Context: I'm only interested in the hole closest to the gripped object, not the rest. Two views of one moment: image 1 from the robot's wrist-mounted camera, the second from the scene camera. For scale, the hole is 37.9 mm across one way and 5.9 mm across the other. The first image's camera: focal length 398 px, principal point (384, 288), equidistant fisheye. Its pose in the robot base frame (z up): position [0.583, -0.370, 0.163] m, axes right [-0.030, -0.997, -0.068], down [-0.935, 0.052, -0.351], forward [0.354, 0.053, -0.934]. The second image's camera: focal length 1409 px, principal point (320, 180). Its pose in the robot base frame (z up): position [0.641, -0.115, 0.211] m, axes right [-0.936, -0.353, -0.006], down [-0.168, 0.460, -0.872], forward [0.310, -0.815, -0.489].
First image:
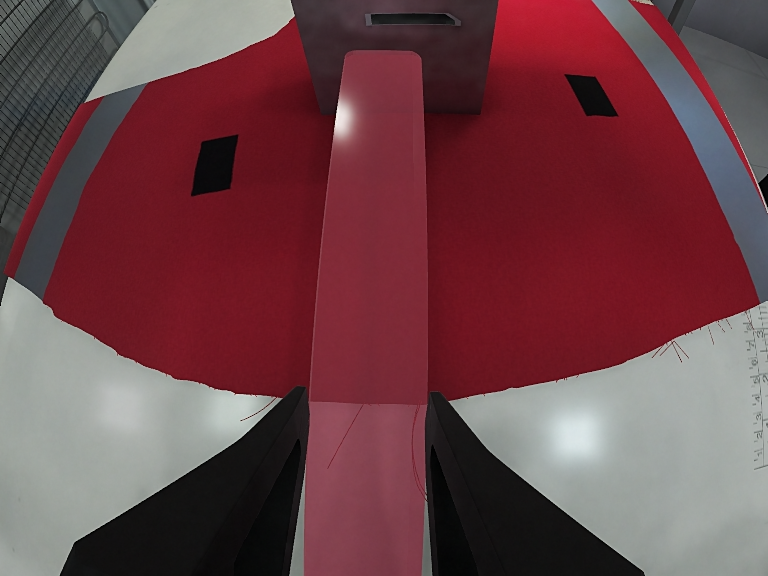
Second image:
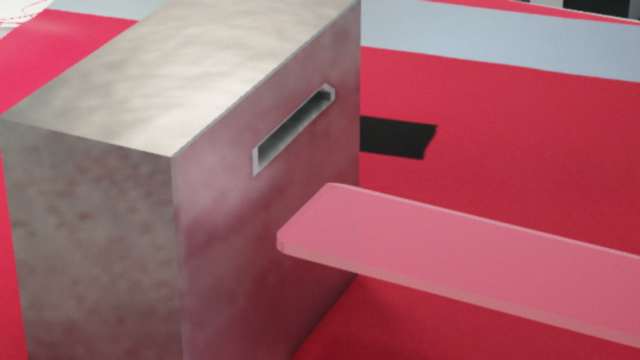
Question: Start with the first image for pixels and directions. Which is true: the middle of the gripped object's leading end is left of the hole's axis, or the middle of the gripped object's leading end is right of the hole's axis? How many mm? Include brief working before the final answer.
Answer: Leading end at (383, 52), hole at (413, 18)
Gap along the axis ≈ 8.3 mm
Pushed straight in, it lands at (384, 42)
Its miss has a component of 27.9 px left
Scale that way ≈ 2.18 px/mm
Offset = 27.9 / 2.18 = 12.8 mm
=> Left, 12.8 mm
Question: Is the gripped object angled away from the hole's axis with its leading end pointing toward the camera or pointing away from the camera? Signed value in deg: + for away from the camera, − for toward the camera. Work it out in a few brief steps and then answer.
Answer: Leading end at (383, 52)
50 mm back along its center line: (379, 129)
If it were straight, that would be at (377, 127)
The difference has a component of 2.6 px away from the camera
At about 1.75 px/mm, that's 2.6 / 1.75 = 1.5 mm
Its back end leans asin(1.5 / 50) = 2° that way, so its leading end points toward the camera
=> -2
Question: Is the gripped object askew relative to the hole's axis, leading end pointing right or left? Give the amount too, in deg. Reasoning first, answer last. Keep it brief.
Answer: Leading end at (383, 52)
50 mm back along its center line: (379, 129)
If it were straight, that would be at (377, 127)
The difference has a component of 2.3 px right
At about 2.61 px/mm, that's 2.3 / 2.61 = 0.9 mm
Its back end leans asin(0.9 / 50) = 1° that way, so its leading end points left
=> Left, 1°
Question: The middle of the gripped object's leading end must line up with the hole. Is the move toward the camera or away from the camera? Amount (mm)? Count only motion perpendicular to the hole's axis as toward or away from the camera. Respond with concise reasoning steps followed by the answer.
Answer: The first image: leading end at (383, 52), hole at (413, 18)
The second image: leading end at (303, 211), hole at (296, 123)
Let g be the gap along the axis, d the offset away from the first image's camera, and s the offset to the right in the first image
s ≈ -12.8 mm
In the first image it looks 16.3 mm out along the axis: 0.51 g + 0.86 d + 0.06 s = 16.3
In the second image it looks 5.6 mm out along the axis: 0.92 g + 0.17 d + 0.36 s = 5.6
Solving: g = 8.3 mm, d = 14.9 mm
=> Toward, 14.9 mm
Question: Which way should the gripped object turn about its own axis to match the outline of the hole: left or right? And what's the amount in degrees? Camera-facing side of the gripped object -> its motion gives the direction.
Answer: Left, 3°
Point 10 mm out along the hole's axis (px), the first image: (413, 29)
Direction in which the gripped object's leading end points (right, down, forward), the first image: [0.03, -0.95, 0.32]
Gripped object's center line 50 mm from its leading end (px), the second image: (518, 265)
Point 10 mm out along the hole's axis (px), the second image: (335, 131)
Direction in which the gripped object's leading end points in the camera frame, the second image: [-0.91, -0.22, 0.35]
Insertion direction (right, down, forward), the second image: [-0.91, -0.20, 0.37]
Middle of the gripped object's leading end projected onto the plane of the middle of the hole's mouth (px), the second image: (269, 203)
